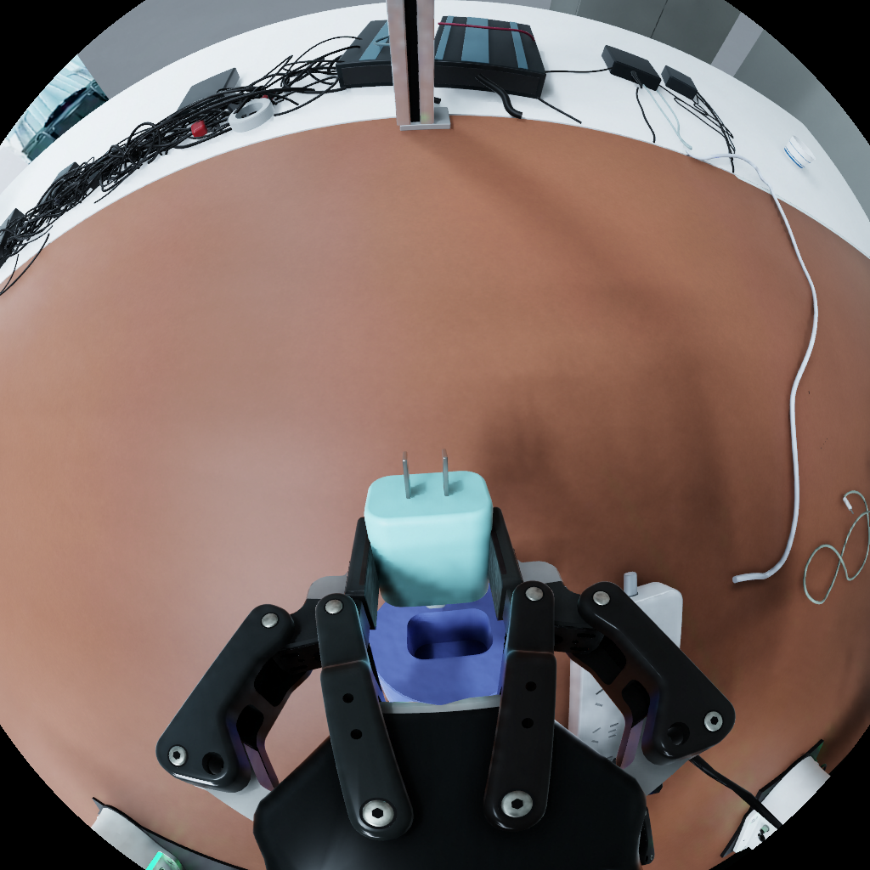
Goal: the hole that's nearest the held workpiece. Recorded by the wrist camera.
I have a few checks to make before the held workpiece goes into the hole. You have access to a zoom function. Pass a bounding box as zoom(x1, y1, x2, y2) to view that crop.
zoom(240, 360, 670, 790)
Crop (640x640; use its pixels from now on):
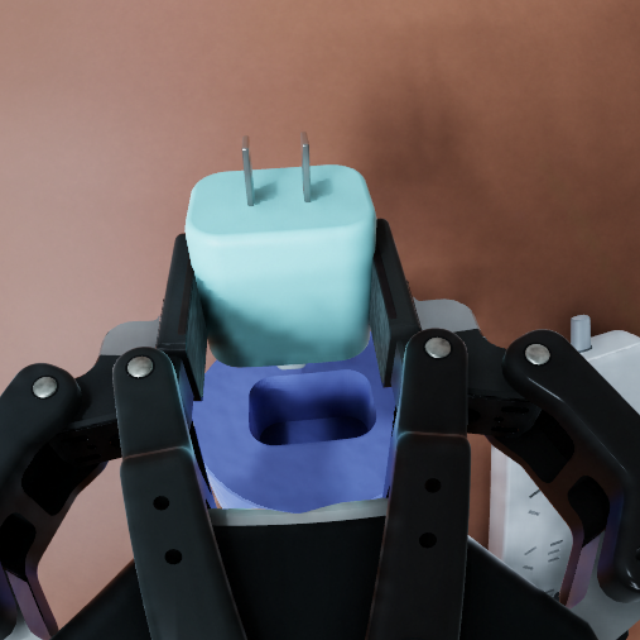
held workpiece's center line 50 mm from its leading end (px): (281, 231)
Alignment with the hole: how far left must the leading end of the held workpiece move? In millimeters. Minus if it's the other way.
-4.9
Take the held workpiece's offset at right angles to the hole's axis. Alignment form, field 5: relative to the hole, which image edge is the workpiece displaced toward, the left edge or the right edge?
Left edge
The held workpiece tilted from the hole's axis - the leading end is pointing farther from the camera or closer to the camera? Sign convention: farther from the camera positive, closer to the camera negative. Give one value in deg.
0
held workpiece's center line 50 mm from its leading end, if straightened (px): (276, 232)
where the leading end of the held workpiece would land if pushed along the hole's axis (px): (299, 428)
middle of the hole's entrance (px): (311, 406)
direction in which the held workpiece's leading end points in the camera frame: [0.05, 0.91, 0.41]
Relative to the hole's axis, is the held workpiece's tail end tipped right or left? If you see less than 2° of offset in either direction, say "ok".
ok
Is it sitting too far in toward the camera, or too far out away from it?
Too far in toward the camera
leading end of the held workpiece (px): (291, 364)
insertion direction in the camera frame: [0.07, 0.91, 0.42]
